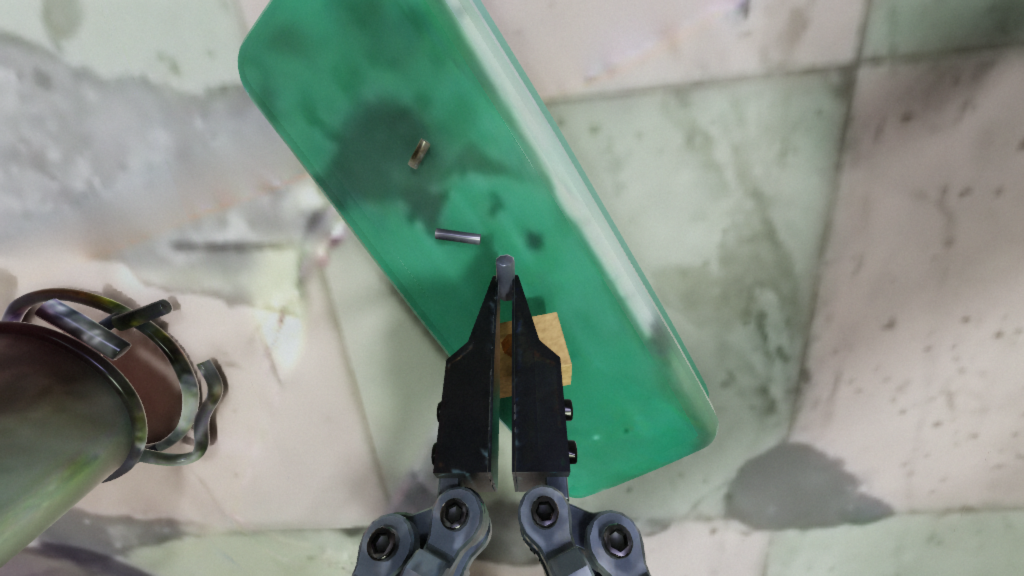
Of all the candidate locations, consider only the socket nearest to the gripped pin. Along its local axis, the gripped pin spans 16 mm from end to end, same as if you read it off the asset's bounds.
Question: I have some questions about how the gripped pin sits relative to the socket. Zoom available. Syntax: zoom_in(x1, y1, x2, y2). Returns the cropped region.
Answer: zoom_in(440, 220, 610, 390)
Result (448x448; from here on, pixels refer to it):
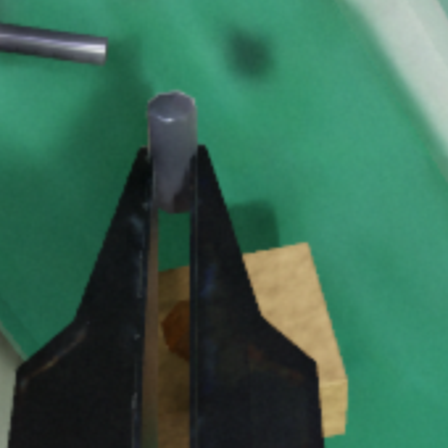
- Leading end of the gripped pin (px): [175, 198]
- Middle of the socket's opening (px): [199, 328]
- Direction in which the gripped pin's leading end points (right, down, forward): [0.02, 0.68, 0.73]
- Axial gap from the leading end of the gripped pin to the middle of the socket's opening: 28.8 mm
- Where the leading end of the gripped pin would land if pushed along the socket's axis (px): [197, 313]
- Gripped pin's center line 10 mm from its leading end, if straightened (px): [166, 147]
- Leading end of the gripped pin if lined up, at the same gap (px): [178, 215]
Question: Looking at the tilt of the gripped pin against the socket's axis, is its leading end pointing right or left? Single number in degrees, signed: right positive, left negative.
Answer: -5
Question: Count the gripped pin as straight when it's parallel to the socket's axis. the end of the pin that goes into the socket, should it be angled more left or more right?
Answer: right
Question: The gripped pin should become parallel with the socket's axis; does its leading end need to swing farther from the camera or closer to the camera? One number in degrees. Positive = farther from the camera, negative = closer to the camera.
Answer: 5
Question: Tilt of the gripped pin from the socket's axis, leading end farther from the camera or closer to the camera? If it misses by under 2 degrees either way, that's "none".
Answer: Closer
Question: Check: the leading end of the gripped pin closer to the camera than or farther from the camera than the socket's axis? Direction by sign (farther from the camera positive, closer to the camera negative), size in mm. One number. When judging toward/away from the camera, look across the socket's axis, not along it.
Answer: 2.7
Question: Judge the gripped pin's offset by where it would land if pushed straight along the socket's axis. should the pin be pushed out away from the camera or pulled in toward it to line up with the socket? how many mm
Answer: pulled in toward the camera, 2.7 mm
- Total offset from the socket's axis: 2.7 mm
